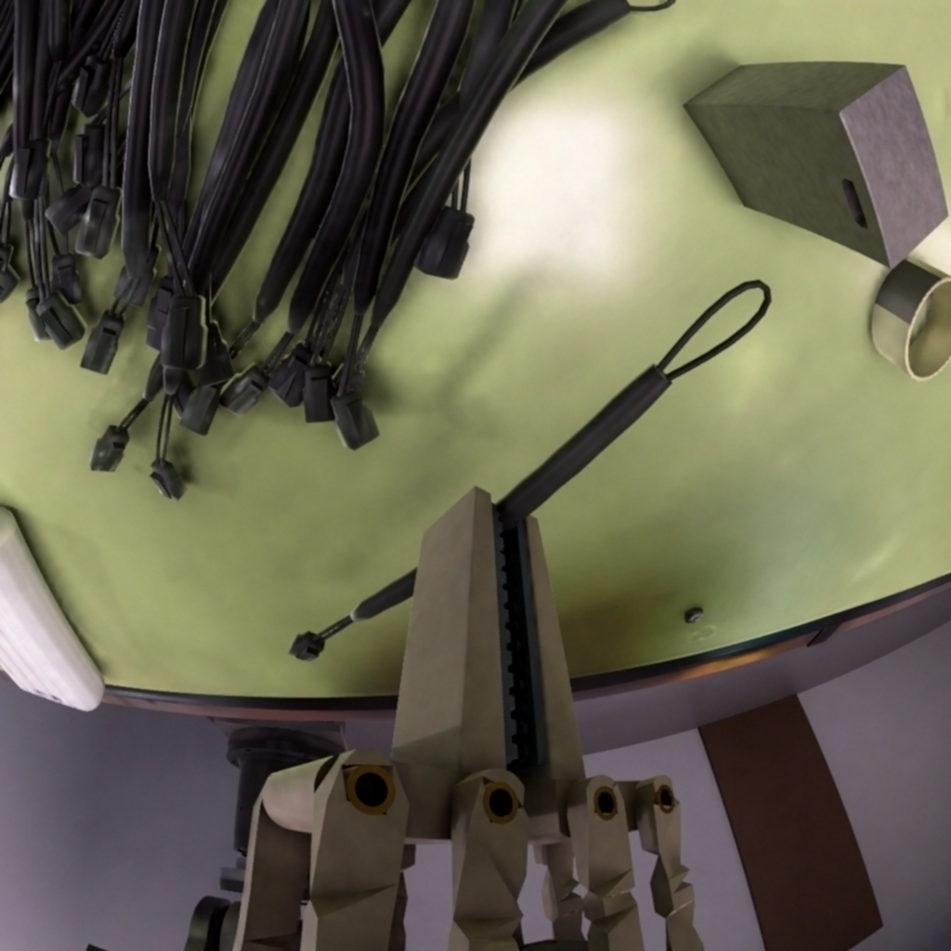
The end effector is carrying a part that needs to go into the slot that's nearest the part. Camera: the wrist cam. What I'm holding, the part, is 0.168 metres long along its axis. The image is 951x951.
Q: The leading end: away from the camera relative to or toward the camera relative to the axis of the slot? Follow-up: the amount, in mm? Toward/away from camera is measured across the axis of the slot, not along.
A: toward, 4 mm
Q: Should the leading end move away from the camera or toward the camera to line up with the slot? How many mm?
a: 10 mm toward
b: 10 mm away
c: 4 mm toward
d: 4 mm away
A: d
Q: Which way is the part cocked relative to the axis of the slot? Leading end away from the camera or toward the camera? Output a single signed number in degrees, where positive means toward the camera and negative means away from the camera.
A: +10
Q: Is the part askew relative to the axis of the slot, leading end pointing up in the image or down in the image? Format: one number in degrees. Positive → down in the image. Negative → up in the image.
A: -1
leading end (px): (769, 285)
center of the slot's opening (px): (854, 203)
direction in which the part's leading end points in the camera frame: [0.65, -0.55, -0.52]
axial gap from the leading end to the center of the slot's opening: 28 mm
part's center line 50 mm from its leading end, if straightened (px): (551, 459)
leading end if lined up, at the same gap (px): (758, 282)
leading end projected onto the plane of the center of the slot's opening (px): (867, 204)
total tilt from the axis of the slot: 10 degrees
